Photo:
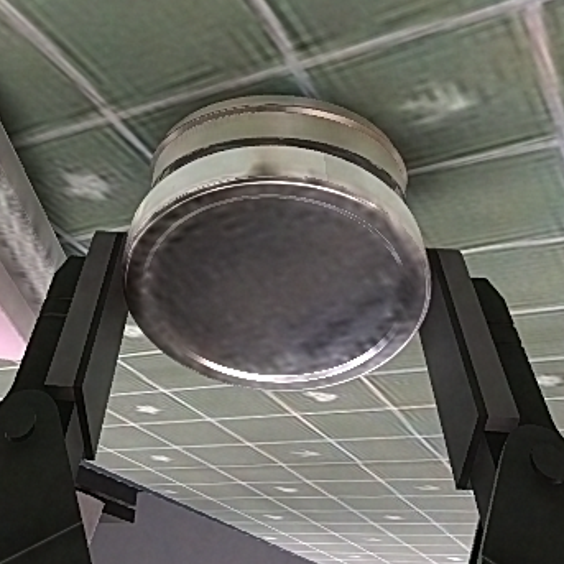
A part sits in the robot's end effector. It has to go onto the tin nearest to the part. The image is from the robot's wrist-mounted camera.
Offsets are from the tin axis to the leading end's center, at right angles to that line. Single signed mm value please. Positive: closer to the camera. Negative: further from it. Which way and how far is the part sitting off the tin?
5

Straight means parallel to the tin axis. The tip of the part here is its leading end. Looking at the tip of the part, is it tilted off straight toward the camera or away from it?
Away

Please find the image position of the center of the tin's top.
[275, 213]

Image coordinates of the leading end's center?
[272, 262]

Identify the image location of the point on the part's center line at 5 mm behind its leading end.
[272, 280]

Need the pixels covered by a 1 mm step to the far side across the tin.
2.1

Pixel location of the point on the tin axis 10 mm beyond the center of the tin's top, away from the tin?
[275, 251]

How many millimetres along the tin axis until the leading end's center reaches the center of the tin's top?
15 mm

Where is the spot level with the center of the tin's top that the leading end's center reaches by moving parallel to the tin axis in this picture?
[273, 201]

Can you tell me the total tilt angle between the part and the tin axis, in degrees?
16
